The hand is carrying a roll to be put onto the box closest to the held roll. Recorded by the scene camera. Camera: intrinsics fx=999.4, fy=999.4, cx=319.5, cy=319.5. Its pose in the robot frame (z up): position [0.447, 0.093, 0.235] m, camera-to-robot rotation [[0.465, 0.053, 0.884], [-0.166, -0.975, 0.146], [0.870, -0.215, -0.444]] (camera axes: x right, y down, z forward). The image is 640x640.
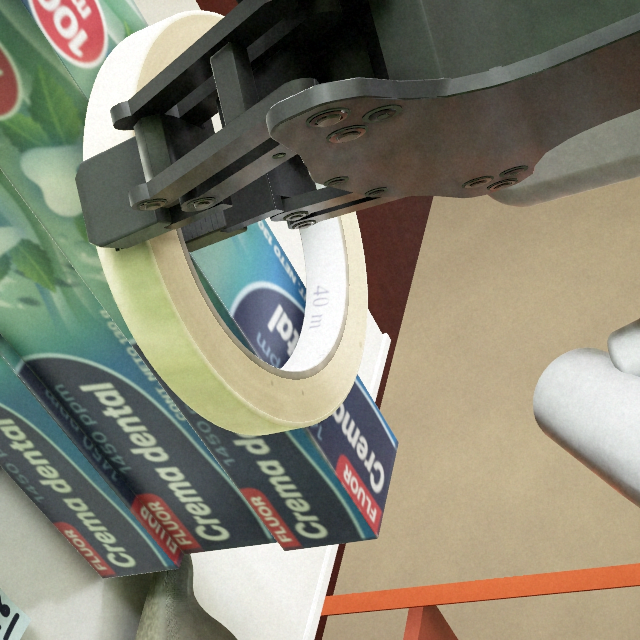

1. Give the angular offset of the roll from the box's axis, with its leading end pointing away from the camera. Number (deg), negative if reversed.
1
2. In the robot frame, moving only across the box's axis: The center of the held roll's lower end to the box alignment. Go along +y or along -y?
-y
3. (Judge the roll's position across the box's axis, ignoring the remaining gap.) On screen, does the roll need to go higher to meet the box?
No
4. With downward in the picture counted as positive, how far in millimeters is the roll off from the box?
-9.5 mm
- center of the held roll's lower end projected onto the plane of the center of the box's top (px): [222, 232]
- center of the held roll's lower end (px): [226, 230]
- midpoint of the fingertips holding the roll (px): [117, 220]
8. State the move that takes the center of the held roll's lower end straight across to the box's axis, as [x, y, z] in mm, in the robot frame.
[10.7, -7.0, 0.0]
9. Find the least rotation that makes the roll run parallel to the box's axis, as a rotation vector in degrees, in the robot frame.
[0, 1, 0]
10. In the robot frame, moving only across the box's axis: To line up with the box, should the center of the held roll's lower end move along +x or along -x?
+x
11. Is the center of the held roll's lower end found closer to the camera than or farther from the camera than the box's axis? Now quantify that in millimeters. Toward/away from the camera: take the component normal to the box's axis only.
8.4 mm closer
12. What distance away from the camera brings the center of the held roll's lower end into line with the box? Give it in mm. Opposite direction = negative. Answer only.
8.4
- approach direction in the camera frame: [-0.87, 0.22, 0.44]
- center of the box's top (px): [248, 262]
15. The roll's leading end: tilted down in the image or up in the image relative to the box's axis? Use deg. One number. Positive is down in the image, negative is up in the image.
0
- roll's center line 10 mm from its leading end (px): [259, 220]
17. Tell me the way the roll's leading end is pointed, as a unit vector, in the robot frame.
[0.02, 0.00, -1.00]
